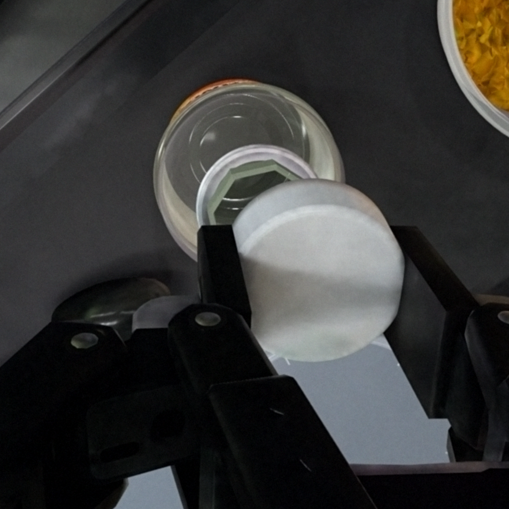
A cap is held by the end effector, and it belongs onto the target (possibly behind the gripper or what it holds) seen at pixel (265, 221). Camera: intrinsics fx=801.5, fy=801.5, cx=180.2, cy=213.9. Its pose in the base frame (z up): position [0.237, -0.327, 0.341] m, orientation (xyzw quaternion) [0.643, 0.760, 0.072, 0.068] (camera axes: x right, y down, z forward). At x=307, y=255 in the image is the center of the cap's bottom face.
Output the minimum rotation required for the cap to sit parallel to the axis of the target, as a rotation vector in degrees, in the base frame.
[3, -12, 0]
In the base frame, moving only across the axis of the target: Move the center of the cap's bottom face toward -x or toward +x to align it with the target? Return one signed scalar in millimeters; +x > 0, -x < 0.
1.5
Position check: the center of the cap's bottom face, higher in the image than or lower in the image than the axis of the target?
Higher
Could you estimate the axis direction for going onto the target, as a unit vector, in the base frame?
[0.00, 0.00, -1.00]
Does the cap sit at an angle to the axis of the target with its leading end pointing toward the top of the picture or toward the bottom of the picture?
Up
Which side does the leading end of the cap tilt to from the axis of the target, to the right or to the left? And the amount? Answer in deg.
Left, 1.0 degrees
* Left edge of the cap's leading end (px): x=223, y=256
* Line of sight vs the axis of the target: 13.0 degrees
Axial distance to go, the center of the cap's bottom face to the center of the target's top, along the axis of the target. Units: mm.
Unclear from nearly end-on: roughly 34 to 55 mm. A side view would settle it.
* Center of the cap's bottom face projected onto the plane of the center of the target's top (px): x=286, y=219
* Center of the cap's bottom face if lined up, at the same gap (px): x=281, y=258
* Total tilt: 12.5 degrees
